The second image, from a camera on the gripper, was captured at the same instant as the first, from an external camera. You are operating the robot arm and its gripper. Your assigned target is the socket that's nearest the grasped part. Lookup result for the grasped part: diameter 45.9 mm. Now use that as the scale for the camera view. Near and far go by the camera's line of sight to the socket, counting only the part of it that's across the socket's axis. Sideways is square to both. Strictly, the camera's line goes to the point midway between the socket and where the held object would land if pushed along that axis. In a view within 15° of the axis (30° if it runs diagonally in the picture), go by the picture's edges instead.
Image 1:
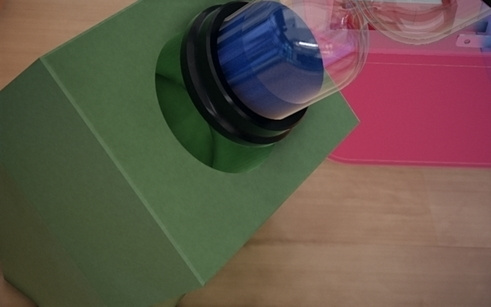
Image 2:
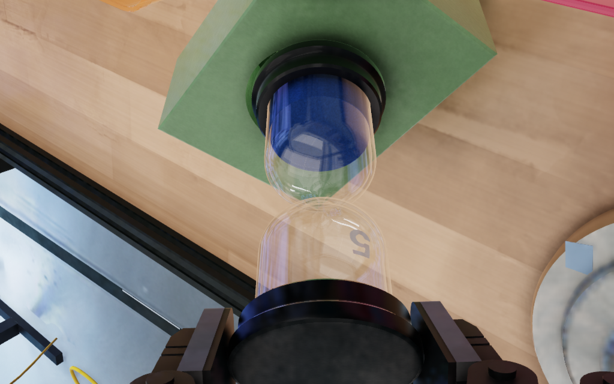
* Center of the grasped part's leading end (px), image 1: [237, 78]
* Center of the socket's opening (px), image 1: [219, 99]
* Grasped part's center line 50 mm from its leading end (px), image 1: [357, 9]
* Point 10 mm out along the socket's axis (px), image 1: [240, 87]
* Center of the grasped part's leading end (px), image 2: [318, 95]
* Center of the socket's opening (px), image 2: [311, 100]
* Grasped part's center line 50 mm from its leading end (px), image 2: [321, 203]
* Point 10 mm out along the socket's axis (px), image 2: [311, 118]
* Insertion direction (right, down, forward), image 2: [0.02, -0.73, 0.68]
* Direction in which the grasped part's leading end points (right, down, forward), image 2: [0.00, -0.74, 0.67]
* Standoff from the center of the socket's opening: 5 mm
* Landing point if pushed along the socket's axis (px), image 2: [318, 86]
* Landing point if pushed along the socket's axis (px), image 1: [227, 84]

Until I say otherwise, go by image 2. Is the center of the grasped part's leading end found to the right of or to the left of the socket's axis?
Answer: Right

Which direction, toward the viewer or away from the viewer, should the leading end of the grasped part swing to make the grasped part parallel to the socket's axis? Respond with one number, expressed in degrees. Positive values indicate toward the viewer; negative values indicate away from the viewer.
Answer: -0.3

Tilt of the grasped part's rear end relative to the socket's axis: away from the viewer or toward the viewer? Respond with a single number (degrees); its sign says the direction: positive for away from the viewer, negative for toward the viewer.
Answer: +0.3

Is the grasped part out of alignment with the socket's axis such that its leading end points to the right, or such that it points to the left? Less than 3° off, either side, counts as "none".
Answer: none

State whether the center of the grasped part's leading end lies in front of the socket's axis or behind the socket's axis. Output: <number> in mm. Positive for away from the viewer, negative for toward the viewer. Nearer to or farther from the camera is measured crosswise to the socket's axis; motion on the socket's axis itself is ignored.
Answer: -7

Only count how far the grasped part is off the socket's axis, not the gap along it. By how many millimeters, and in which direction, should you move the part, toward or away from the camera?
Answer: 7 mm away from the camera

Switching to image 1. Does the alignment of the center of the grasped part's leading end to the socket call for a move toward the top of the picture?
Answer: No

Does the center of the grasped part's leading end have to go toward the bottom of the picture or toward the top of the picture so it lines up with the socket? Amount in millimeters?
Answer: Down, 3 mm
